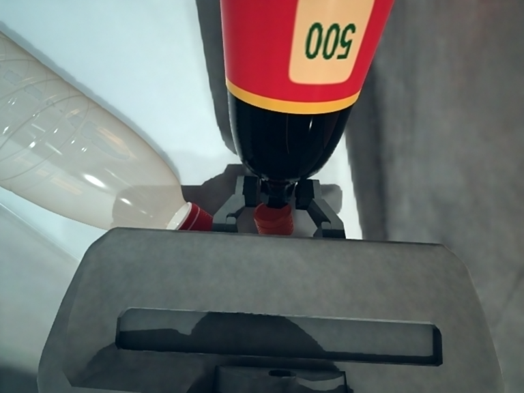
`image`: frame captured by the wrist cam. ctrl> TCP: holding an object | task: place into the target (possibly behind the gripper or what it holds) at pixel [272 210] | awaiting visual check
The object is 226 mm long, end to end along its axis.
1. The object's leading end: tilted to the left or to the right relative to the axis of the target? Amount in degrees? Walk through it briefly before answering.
Leading end at [275, 197]
50 mm back along its center line: [283, 142]
If it were straight, that would be at [262, 135]
The difference has a component of 17.5 px to the right
At about 1.57 px/mm, that's 17.5 / 1.57 = 11.1 mm
Its rear end leans asin(11.1 / 50) = 13° that way, so its leading end points to the left
Final answer: Left, 13 degrees
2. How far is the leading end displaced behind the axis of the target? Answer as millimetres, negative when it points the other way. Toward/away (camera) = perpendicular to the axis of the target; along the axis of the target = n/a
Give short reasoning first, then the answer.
Leading end at [275, 197], target at [272, 210]
Gap along the axis ≈ 6.2 mm
Pushed straight in, it lands at [276, 203]
Its miss has a component of 5.8 px away from the viewer
Scale that way ≈ 0.73 px/mm
Offset = 5.8 / 0.73 = 7.9 mm
Final answer: 7.9
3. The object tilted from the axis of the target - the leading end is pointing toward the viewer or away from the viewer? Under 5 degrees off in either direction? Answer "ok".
Away
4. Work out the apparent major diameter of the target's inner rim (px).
32 px
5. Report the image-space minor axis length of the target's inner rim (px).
20 px
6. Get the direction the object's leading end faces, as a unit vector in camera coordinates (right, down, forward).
[-0.05, 0.67, 0.74]
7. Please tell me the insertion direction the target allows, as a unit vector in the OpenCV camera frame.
[0.20, 0.82, 0.53]
